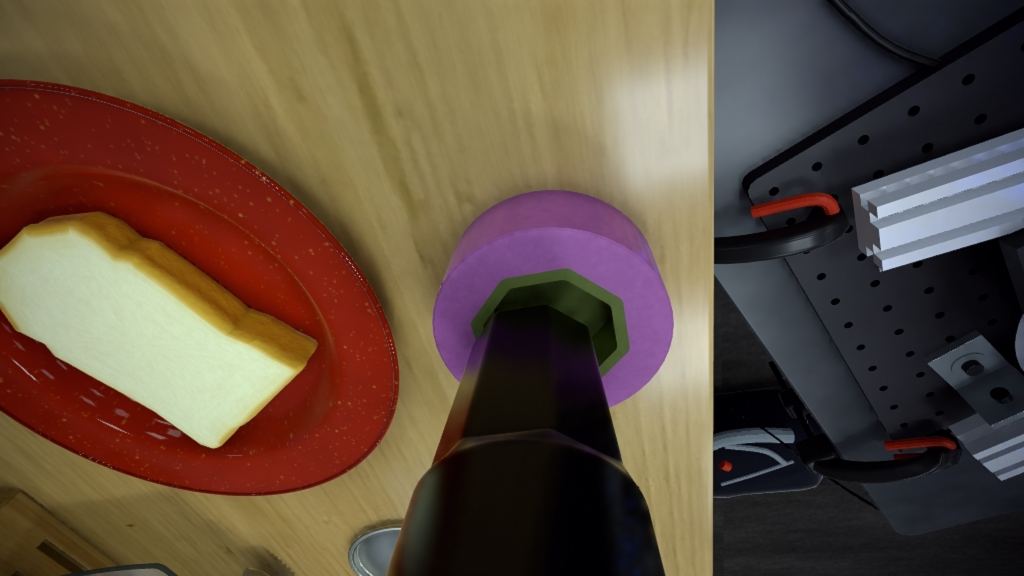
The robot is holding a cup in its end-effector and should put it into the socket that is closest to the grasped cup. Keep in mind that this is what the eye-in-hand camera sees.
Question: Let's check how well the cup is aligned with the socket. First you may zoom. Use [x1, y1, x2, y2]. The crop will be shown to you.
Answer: [310, 66, 820, 576]
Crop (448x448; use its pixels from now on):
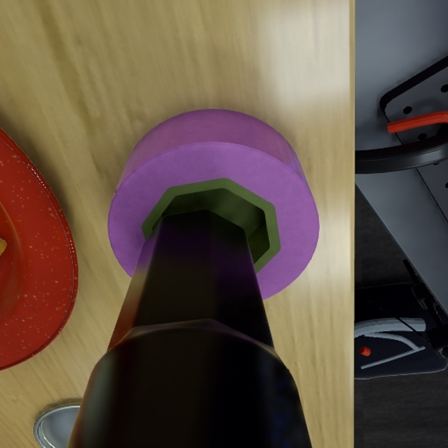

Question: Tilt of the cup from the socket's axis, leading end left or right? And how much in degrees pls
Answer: 0.5° left

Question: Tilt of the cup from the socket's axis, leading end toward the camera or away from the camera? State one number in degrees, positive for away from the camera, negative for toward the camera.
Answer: +0.2

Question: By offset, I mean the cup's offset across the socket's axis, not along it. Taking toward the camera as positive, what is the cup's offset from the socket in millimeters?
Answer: -6.9 mm

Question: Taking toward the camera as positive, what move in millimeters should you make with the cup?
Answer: 6.9 mm
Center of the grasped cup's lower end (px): (197, 252)
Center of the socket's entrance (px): (211, 237)
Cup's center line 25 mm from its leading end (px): (195, 288)
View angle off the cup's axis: 40.4°
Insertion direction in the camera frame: [0.07, -0.54, 0.84]
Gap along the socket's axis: 0.29 cm
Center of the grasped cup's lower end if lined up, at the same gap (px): (211, 241)
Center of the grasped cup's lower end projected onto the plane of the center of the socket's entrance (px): (197, 248)
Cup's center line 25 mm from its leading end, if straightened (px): (195, 288)
